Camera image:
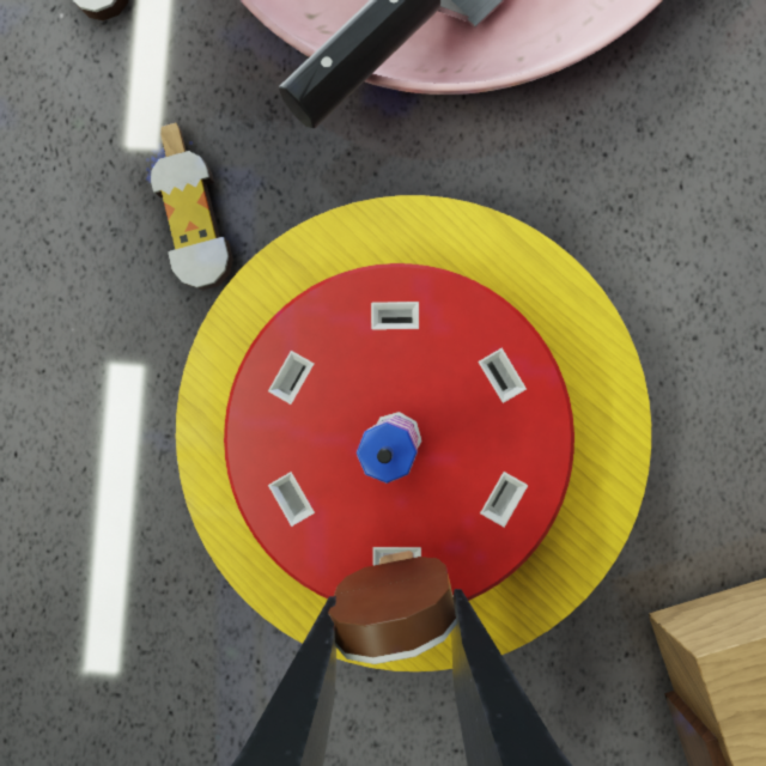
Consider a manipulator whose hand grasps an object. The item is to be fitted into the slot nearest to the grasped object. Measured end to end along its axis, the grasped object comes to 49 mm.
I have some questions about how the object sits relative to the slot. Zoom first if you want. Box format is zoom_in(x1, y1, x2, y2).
zoom_in(320, 480, 460, 620)
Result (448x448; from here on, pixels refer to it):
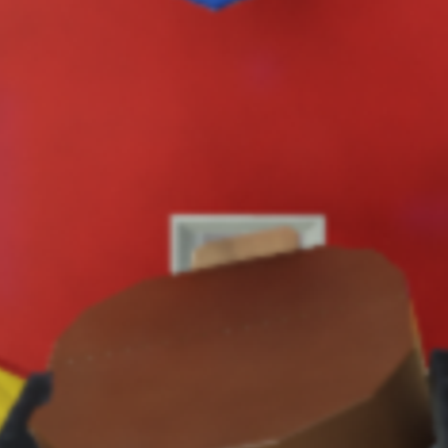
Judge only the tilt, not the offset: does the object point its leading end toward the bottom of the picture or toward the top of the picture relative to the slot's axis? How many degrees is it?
5° up
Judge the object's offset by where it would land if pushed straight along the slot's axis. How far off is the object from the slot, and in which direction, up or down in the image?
5 mm up
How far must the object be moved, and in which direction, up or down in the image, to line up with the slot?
5 mm down
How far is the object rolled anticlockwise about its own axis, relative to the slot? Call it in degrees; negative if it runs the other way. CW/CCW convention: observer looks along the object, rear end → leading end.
+12
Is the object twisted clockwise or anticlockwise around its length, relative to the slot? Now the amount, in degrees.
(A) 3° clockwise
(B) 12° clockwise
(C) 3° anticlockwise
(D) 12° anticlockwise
D
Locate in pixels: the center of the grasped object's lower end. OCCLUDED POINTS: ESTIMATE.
(249, 240)
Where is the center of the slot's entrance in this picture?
(248, 260)
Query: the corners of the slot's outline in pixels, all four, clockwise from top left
(183, 227), (312, 228), (313, 293), (183, 291)
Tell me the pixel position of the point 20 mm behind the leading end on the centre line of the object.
(242, 330)
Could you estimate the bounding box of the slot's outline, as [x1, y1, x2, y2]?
[183, 227, 313, 293]
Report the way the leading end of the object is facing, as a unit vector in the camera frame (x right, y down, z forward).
[0.05, -0.05, 1.00]
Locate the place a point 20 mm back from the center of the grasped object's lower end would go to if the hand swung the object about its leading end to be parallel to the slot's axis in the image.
(241, 308)
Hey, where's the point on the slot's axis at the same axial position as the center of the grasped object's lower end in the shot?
(243, 294)
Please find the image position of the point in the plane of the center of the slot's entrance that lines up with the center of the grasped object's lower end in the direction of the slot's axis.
(253, 209)
